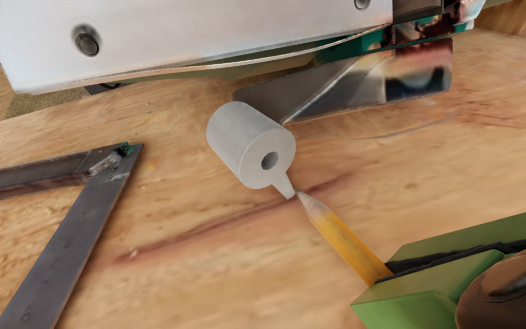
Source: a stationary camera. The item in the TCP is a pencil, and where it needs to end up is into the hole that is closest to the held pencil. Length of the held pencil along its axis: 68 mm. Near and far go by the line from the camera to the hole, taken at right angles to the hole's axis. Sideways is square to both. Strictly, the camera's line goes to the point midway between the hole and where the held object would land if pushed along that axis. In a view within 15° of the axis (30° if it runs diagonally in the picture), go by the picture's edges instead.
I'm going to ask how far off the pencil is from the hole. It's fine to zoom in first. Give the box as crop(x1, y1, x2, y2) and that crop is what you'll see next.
crop(230, 130, 380, 280)
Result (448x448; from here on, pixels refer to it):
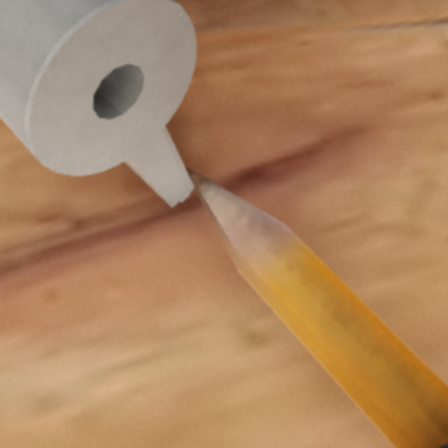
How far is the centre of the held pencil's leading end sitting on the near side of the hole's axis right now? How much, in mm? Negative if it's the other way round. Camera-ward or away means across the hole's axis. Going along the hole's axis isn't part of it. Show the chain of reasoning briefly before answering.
Leading end at (185,166), hole at (119,92)
Gap along the axis ≈ 14.3 mm
Pushed straight in, it lands at (116,105)
Its miss has a component of 6.5 px to the far side
Scale that way ≈ 4.57 px/mm
Offset = 6.5 / 4.57 = 1.4 mm
Final answer: -1.4
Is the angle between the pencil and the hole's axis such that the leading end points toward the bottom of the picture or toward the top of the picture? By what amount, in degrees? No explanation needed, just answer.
Up, 5°
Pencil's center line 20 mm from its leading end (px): (305,294)
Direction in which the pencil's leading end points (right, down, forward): [-0.53, -0.59, 0.61]
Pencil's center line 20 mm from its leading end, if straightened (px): (315,282)
